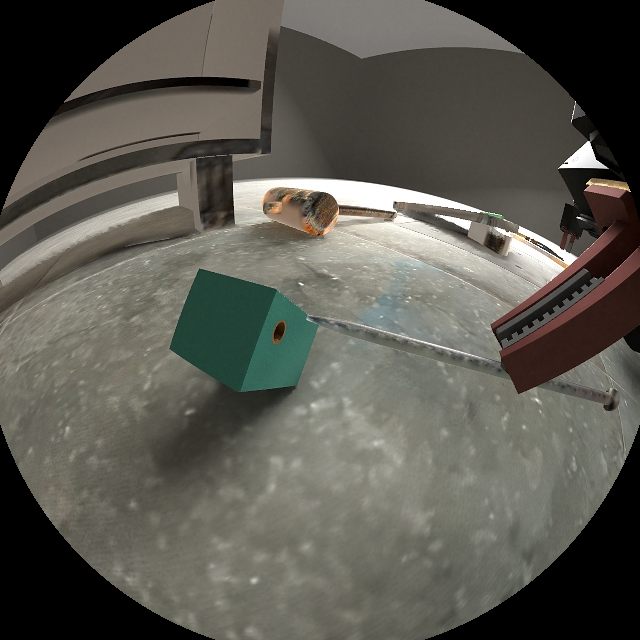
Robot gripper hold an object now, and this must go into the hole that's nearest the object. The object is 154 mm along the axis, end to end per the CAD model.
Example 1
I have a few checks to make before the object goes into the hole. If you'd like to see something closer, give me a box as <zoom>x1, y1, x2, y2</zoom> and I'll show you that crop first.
<zoom>260, 250, 380, 370</zoom>
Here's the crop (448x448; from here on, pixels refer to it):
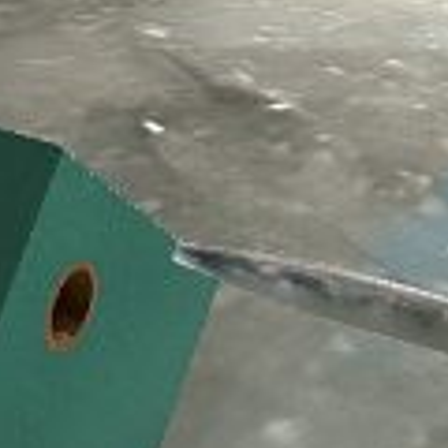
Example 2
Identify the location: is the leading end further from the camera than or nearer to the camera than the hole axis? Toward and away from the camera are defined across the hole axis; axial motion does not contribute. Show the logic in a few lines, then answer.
Leading end at [178, 251], hole at [72, 306]
Gap along the axis ≈ 6.0 mm
Pushed straight in, it lands at [125, 235]
Its miss has a component of 27.0 px further from the camera
Scale that way ≈ 4.4 px/mm
Offset = 27.0 / 4.4 = 6.1 mm
Answer: further
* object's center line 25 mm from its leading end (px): [425, 319]
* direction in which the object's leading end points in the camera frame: [-0.92, -0.25, 0.31]
